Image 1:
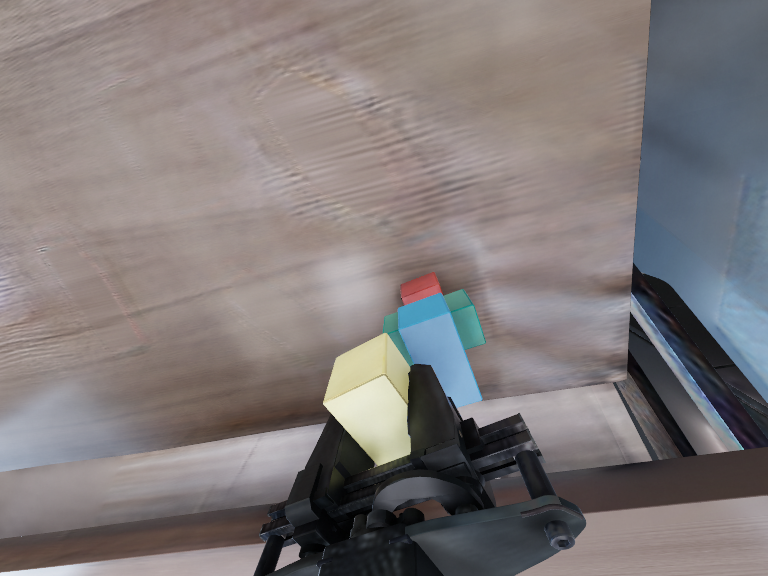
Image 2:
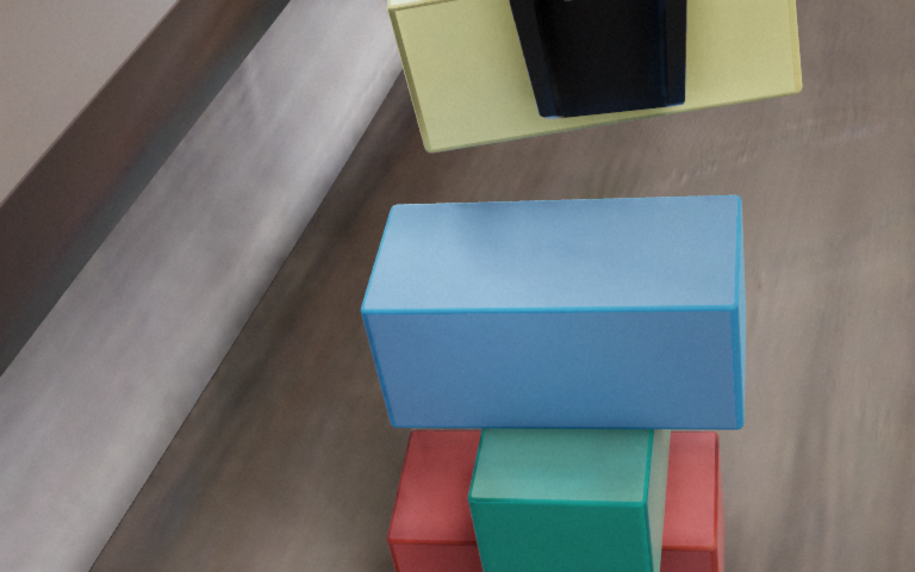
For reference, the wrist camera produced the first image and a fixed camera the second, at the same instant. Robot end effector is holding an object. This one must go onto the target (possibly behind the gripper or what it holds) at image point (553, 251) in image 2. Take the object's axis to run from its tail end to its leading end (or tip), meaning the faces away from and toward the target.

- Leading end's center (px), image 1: (393, 389)
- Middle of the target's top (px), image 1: (442, 366)
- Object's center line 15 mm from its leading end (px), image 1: (393, 413)
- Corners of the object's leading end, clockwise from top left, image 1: (334, 357), (386, 330), (445, 418), (398, 437)
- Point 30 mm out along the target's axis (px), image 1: (452, 407)
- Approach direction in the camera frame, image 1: [0.05, -0.34, 0.94]
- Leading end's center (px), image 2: (605, 79)
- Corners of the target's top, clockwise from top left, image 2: (390, 201), (743, 192), (741, 308), (356, 312)
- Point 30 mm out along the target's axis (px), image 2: (531, 97)
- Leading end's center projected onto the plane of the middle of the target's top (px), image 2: (613, 157)
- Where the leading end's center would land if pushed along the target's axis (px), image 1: (393, 369)

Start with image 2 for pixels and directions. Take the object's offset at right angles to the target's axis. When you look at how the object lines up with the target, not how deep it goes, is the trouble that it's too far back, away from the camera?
Yes

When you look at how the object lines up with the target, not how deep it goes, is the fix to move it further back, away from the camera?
No

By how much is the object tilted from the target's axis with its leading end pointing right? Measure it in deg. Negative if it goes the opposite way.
3.0

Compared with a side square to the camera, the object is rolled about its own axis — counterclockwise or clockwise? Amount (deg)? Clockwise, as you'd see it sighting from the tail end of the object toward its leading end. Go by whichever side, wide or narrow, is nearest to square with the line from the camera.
1.8 deg clockwise

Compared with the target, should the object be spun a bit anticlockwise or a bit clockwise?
clockwise

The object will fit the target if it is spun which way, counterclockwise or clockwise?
clockwise

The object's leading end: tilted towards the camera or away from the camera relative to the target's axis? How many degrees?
0.2 deg away
